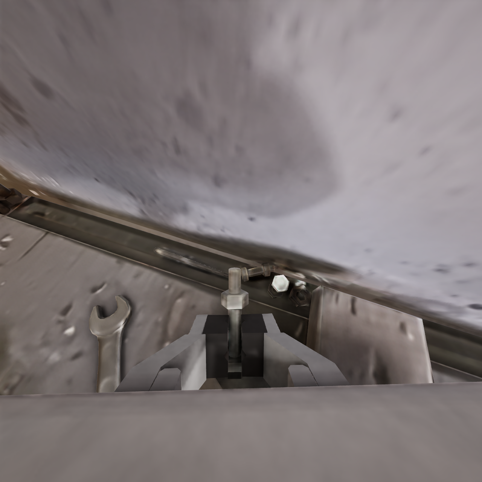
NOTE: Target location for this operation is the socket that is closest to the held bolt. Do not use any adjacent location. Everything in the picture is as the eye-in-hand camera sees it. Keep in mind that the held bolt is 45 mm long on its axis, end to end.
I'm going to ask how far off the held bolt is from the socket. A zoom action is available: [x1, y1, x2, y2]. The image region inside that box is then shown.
[150, 280, 300, 430]
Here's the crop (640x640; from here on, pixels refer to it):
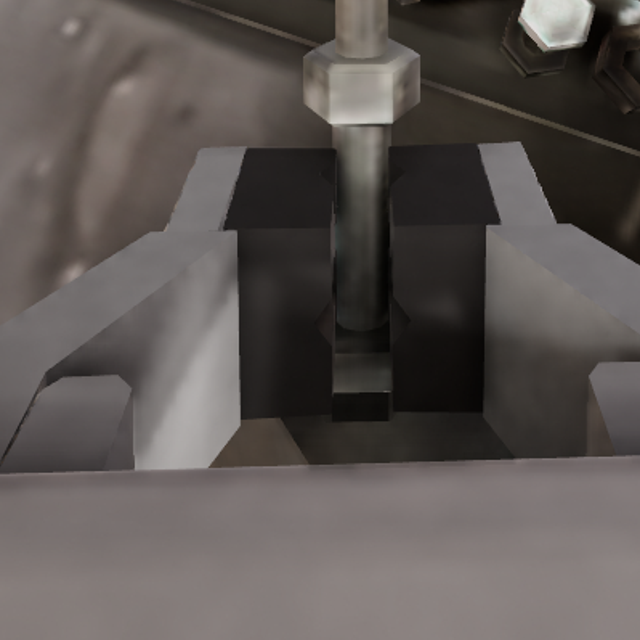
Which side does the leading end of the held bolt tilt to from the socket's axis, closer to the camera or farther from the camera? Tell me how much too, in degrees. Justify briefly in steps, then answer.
If it were straight, the held bolt would be seen about 57° from end-on
It's seen about 54° from end-on
Its back end leans 57 - 54 = 3° closer to the camera, so its leading end points farther from the camera
So: 3 degrees farther
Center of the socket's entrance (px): (359, 382)
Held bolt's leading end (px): (362, 359)
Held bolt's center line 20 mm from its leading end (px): (361, 177)
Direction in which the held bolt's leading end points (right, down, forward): [0.00, 1.00, 0.03]
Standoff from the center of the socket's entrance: 2.6 mm
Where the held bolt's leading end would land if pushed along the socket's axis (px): (362, 384)
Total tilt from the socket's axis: 4 degrees
